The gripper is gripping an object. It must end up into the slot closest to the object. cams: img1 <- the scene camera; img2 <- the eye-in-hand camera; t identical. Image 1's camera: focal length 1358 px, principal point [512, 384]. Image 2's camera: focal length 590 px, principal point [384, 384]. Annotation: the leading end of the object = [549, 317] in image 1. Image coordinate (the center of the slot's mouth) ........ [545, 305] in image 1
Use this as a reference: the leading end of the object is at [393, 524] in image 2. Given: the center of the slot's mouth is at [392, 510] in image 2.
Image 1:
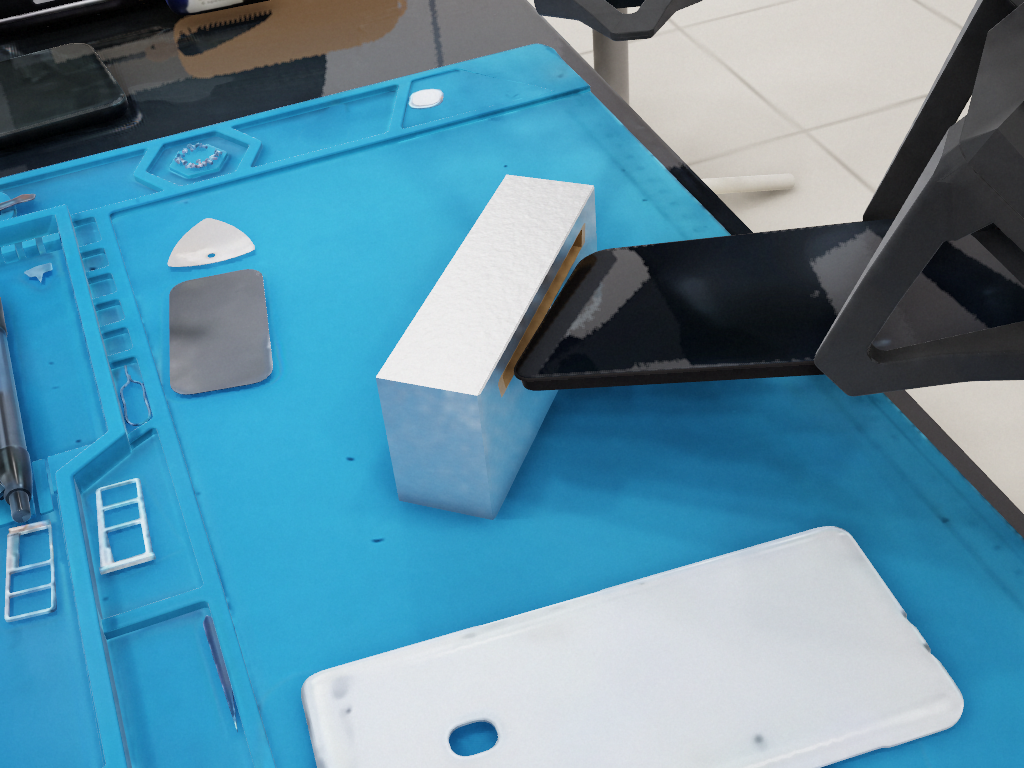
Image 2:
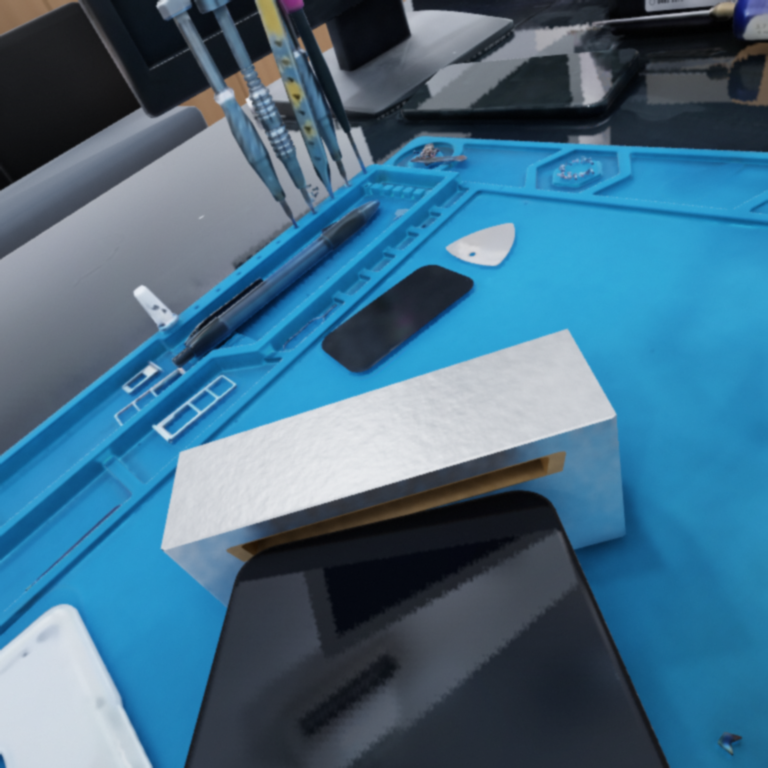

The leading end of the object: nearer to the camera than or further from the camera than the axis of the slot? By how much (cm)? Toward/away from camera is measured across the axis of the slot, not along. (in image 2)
further, 0.4 cm
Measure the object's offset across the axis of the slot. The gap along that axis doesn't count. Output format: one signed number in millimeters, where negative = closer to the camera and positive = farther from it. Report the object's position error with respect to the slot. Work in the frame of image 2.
4
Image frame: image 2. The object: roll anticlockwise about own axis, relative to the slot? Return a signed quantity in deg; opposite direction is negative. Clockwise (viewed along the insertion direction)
-4
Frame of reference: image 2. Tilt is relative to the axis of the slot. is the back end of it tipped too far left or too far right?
left
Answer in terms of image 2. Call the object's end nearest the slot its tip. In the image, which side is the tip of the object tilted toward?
Right
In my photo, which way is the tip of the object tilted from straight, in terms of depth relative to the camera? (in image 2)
Away from the camera
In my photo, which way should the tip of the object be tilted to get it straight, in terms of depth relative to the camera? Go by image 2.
Toward the camera
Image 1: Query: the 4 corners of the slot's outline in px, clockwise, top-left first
[581, 228], [582, 245], [505, 390], [503, 372]
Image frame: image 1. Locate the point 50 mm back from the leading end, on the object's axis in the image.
[700, 305]
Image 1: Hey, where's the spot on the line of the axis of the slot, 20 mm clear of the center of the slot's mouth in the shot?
[606, 314]
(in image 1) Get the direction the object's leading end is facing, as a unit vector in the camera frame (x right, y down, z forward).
[-0.88, 0.04, 0.47]
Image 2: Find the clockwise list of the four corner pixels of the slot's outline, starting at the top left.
[243, 544], [548, 455], [552, 473], [255, 558]
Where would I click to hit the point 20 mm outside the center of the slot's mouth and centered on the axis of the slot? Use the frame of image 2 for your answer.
[404, 587]
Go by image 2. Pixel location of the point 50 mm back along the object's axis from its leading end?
[402, 725]
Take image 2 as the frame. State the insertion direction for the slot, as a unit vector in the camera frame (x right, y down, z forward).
[-0.11, -0.66, 0.74]
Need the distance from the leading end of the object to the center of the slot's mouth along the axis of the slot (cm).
0.1 cm
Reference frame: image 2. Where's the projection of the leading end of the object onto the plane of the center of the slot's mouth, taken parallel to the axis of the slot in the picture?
[392, 519]
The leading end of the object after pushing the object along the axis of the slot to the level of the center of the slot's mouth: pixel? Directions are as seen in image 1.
[544, 316]
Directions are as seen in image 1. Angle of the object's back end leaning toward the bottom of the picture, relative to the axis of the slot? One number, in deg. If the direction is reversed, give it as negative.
-12
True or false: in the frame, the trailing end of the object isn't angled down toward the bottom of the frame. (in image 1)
True
